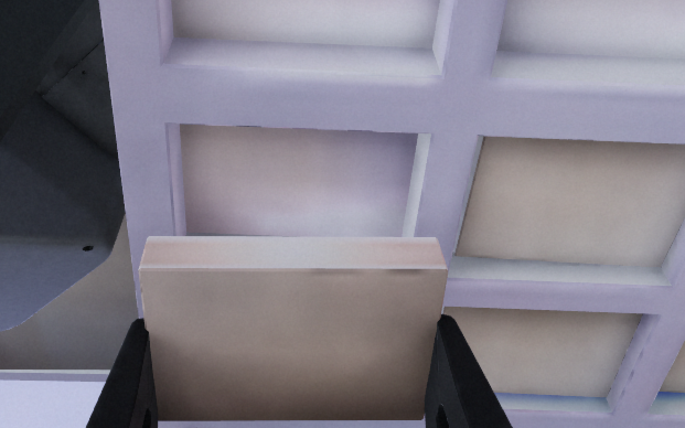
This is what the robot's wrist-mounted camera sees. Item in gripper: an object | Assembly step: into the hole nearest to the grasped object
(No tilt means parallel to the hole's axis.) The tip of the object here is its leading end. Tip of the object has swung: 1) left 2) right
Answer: 1

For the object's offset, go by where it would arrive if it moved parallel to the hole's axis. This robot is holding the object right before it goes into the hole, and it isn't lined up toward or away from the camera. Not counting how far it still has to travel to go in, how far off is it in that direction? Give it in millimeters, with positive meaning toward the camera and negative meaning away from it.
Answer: -2 mm

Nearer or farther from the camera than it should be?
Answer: farther

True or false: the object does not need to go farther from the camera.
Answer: True

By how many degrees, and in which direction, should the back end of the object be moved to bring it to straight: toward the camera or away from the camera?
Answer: 4.3°, away from the camera

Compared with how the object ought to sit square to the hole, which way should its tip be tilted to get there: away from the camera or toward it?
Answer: Toward it
